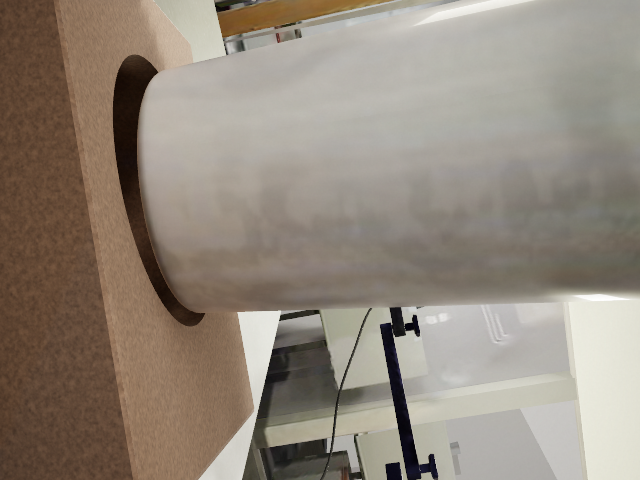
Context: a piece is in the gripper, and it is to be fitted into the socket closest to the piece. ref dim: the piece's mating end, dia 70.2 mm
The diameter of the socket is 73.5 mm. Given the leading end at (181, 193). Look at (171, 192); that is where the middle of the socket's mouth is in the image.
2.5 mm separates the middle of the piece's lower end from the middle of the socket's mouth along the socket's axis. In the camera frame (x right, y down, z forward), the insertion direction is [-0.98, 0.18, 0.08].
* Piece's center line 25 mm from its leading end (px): (271, 182)
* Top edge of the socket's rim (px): (141, 56)
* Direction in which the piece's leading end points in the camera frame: [-0.99, 0.12, 0.11]
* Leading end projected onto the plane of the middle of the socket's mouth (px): (172, 195)
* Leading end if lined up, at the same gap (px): (179, 190)

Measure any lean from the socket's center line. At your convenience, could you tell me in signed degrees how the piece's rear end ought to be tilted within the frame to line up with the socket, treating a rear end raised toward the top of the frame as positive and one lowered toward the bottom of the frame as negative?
+4°

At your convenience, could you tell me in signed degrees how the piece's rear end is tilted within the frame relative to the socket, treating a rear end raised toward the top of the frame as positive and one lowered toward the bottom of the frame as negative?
-4°

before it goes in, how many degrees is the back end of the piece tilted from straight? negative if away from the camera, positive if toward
+2°

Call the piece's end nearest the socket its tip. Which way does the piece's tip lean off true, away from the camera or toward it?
Away

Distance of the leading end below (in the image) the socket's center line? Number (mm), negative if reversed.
1.0

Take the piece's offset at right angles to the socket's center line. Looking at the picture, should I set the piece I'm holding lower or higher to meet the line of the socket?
higher
